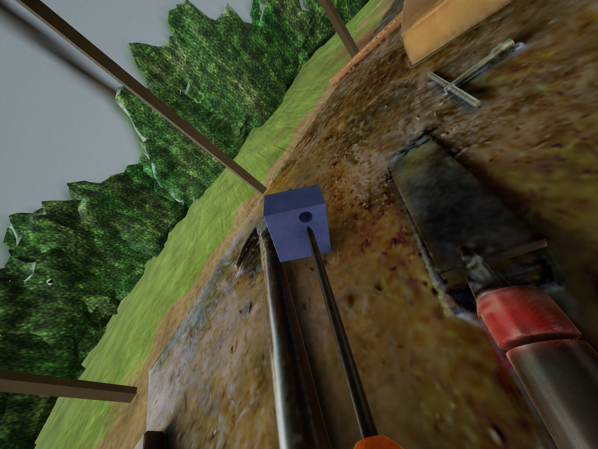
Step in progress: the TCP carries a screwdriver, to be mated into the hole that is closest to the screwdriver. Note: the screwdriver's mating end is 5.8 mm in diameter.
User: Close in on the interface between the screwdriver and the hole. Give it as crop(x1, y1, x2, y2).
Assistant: crop(270, 170, 370, 270)
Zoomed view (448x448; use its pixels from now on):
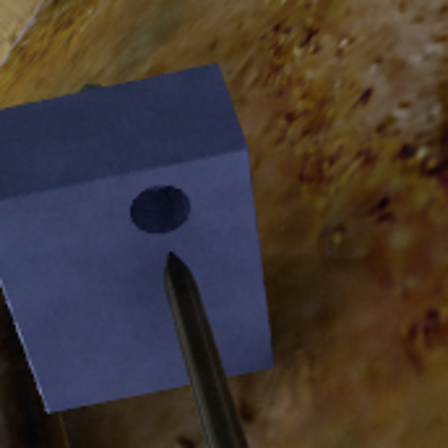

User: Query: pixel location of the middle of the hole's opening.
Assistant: (160, 210)

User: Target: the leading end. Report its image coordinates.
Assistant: (170, 253)

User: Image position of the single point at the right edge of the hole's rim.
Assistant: (190, 203)

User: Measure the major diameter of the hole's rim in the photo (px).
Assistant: 61 px

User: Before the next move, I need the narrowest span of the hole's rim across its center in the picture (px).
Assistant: 48 px

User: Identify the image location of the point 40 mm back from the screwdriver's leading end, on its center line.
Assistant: (214, 403)

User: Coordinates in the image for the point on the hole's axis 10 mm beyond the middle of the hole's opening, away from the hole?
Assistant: (167, 244)

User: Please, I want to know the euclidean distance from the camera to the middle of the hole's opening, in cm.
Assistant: 17.8 cm

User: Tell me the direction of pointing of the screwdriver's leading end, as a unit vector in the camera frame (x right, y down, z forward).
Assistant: [-0.12, -0.54, 0.83]

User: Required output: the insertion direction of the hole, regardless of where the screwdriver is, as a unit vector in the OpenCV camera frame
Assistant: [-0.10, -0.63, 0.77]

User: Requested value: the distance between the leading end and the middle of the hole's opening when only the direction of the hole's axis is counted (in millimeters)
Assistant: 9 mm

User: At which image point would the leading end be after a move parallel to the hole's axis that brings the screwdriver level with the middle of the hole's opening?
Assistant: (164, 222)

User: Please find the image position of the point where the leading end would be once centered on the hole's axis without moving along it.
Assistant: (167, 241)

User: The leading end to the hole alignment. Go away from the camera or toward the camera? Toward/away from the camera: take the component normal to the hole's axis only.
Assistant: toward

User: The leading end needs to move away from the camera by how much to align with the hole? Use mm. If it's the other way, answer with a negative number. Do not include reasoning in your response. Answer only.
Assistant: -3

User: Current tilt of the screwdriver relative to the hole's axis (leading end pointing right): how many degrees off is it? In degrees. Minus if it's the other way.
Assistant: -2

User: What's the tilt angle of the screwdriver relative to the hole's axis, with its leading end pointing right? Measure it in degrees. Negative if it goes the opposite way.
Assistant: -2

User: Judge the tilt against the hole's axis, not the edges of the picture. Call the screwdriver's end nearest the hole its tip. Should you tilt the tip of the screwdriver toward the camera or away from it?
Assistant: toward

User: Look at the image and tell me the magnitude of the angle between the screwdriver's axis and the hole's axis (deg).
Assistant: 7°
